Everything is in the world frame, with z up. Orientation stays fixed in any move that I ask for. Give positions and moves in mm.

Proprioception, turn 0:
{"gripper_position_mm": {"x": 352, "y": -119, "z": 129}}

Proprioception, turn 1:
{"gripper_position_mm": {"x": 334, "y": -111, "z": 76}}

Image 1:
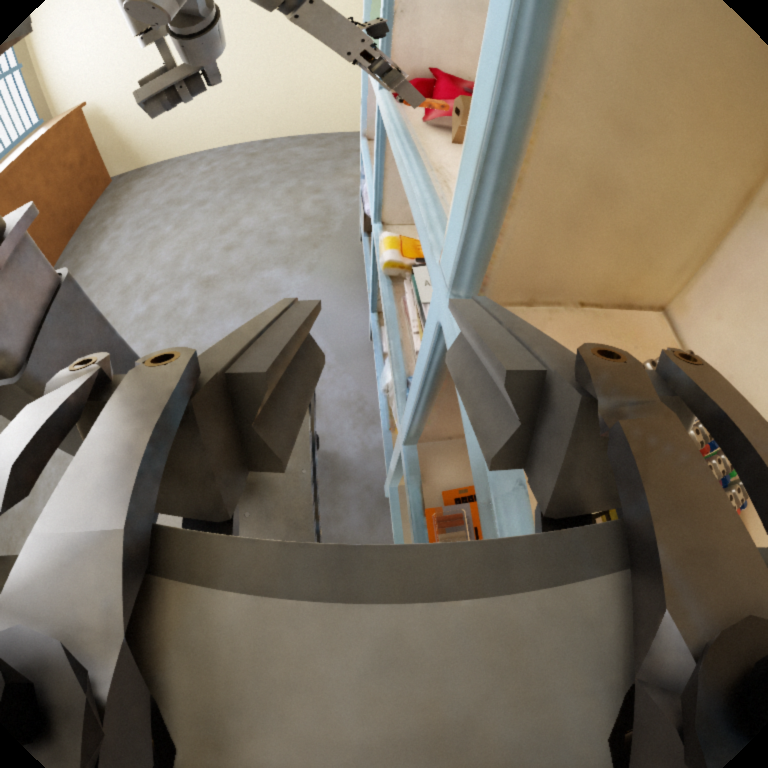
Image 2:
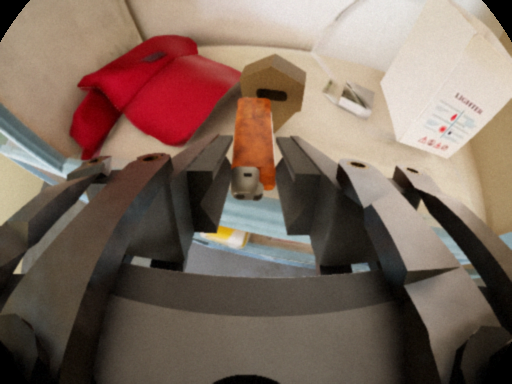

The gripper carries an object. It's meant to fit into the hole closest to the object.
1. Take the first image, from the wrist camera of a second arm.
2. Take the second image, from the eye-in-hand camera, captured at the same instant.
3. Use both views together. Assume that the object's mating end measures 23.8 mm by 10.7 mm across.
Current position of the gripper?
{"x": 334, "y": -111, "z": 76}

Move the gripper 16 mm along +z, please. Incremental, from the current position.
{"x": 0, "y": 0, "z": 16}

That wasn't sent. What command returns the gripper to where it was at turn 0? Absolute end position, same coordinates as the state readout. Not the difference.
{"x": 352, "y": -119, "z": 129}
